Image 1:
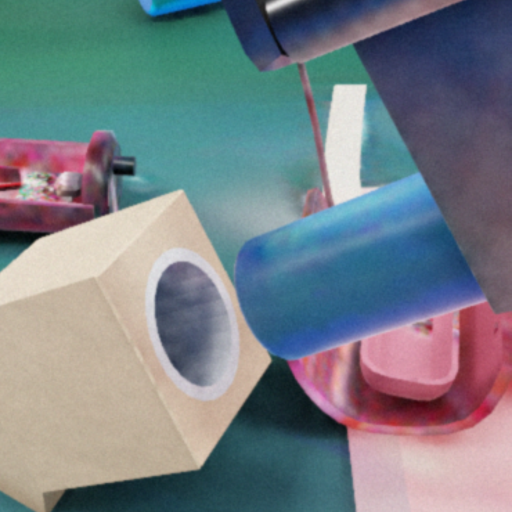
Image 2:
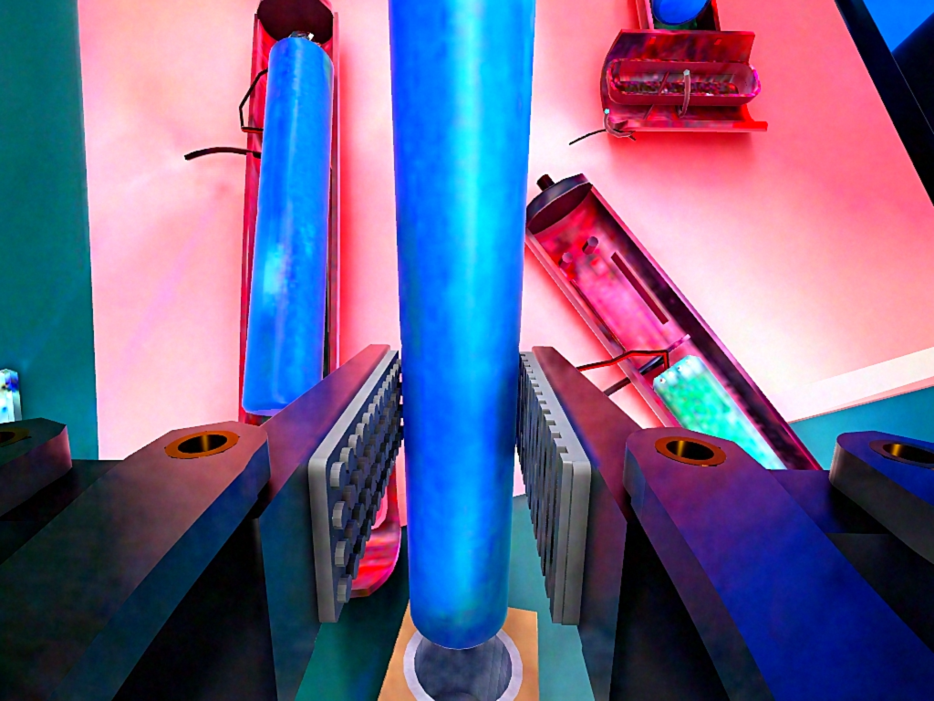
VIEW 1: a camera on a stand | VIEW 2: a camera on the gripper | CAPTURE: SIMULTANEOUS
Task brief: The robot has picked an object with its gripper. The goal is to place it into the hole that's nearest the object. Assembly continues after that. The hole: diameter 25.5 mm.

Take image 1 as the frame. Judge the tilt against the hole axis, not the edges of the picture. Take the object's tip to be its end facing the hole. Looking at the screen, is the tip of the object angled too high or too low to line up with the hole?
Too low
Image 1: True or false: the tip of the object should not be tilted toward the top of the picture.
False
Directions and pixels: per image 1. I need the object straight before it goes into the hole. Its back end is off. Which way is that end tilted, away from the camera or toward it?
Away from the camera.
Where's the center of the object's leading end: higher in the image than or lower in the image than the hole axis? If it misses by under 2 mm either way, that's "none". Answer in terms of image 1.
none
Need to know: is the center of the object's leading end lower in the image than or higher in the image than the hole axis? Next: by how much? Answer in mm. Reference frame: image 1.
higher, 0.7 mm
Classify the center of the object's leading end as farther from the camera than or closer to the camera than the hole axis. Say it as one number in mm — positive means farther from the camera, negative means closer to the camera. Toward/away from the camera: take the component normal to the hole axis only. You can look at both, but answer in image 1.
+2.4
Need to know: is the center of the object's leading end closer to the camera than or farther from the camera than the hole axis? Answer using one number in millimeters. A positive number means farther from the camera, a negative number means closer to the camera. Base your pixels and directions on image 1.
+2.4
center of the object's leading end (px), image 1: [265, 301]
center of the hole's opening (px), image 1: [194, 323]
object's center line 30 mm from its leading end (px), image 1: [407, 251]
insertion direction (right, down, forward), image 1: [-0.73, 0.26, 0.63]
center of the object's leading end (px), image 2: [458, 610]
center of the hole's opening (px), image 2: [463, 661]
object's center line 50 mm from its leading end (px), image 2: [459, 434]
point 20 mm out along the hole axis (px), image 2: [470, 599]
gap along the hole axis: 15.6 mm
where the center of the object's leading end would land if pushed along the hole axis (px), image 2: [454, 658]
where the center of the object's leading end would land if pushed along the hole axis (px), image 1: [200, 317]
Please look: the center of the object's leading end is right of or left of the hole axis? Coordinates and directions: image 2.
left
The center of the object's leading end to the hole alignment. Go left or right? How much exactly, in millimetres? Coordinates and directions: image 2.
right, 2.5 mm
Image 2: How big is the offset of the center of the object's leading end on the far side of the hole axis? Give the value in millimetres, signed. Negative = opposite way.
+0.4
